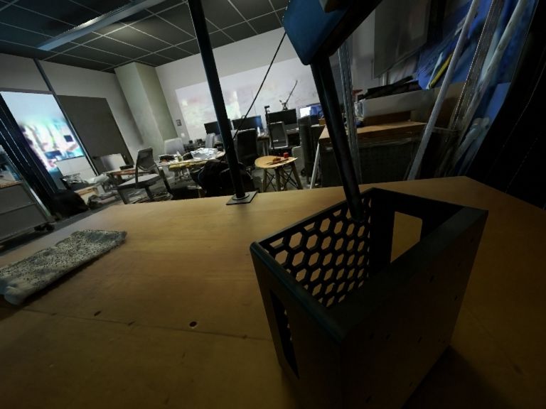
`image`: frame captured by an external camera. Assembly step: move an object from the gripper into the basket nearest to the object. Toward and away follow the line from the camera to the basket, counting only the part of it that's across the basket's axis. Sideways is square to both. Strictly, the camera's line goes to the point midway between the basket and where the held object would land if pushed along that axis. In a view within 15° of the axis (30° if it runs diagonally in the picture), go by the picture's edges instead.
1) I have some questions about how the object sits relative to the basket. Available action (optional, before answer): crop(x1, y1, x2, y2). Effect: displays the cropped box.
crop(160, 40, 500, 380)
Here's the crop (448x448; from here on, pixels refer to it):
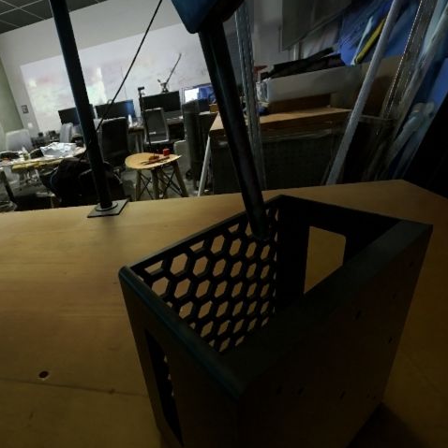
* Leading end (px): [262, 235]
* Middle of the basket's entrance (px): [264, 244]
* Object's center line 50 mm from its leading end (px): [239, 145]
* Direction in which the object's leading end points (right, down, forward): [0.38, 0.81, 0.44]
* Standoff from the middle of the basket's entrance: 2.4 mm
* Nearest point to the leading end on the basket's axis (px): [264, 239]
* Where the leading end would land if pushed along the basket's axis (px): [262, 239]
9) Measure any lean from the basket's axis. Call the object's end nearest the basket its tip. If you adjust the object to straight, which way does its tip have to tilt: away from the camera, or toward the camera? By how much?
Toward the camera, 9 degrees
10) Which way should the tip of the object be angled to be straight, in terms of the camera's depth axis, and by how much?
Toward the camera, 9°
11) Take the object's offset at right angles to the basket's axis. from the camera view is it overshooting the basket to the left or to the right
to the left
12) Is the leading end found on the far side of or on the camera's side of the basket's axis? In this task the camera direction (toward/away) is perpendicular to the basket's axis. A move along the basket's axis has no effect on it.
Far side
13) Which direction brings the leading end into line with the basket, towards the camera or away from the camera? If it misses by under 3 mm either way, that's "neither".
Towards
